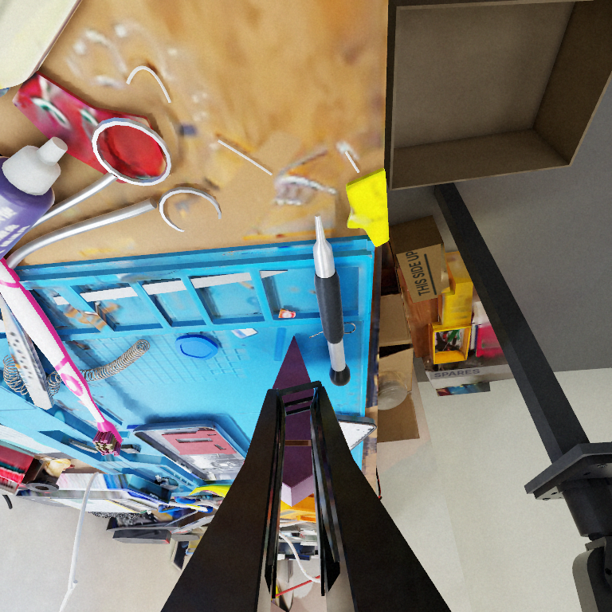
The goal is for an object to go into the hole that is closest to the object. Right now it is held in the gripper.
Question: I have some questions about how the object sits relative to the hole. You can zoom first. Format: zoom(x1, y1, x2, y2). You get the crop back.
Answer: zoom(240, 340, 360, 460)
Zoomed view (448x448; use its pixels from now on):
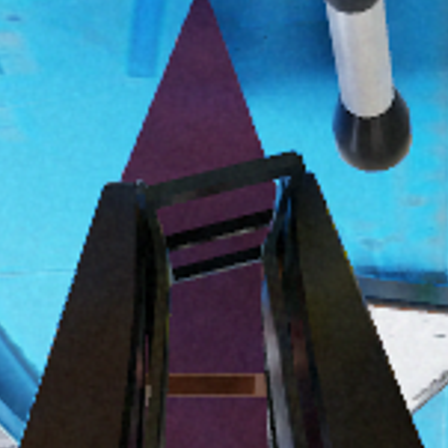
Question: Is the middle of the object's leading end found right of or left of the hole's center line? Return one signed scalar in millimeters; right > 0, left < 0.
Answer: +4
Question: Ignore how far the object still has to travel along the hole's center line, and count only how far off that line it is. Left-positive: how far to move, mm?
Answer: 4 mm
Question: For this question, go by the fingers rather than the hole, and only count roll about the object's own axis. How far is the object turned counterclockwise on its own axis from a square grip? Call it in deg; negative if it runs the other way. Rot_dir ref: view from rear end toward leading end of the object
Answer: +13.7
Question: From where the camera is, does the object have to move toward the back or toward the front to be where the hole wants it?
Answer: front
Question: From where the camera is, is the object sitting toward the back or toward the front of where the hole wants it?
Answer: back
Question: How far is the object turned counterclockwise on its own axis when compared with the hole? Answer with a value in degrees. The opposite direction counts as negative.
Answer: +14.6
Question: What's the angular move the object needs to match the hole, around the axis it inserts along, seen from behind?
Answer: 14.6 degrees clockwise
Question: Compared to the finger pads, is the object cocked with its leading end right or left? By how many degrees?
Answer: right, 1.2°
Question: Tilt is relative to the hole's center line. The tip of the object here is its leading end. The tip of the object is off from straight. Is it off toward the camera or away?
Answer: away
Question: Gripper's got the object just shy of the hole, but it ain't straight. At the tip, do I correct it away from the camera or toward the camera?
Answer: Toward
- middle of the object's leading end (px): [221, 265]
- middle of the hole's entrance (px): [193, 384]
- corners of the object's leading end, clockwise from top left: [159, 274], [279, 243], [283, 255], [162, 287]
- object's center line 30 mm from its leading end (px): [223, 184]
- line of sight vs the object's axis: 13.8°
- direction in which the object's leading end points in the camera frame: [-0.02, 0.51, 0.86]
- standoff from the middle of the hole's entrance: 32 mm
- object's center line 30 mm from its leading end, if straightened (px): [223, 135]
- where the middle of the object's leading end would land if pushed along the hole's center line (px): [219, 365]
